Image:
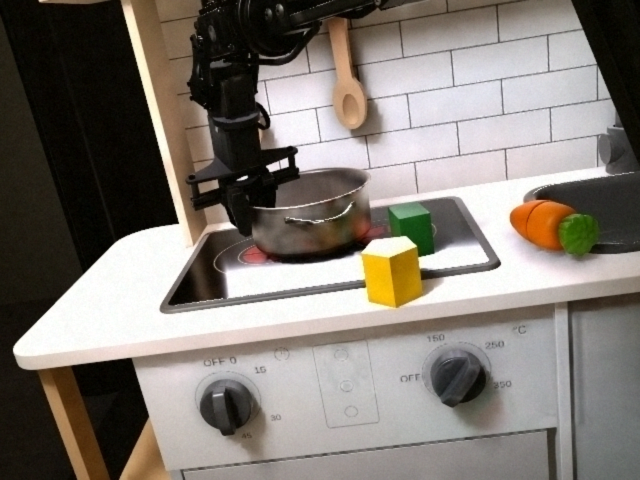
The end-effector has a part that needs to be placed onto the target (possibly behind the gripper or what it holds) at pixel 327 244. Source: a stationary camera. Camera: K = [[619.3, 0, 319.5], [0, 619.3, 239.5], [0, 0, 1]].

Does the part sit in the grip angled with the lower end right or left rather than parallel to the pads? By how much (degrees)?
1° left

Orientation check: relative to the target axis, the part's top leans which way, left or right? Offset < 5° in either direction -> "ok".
ok

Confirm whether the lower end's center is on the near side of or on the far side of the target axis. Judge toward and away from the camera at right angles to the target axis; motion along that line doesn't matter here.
far side
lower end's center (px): (314, 238)
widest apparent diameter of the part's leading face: 104 px
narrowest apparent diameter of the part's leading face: 35 px
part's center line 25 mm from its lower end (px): (309, 214)
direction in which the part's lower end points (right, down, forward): [0.17, 0.92, 0.34]
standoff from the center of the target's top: 5.0 mm
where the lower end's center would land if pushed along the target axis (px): (315, 243)
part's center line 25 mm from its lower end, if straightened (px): (309, 214)
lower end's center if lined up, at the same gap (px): (326, 239)
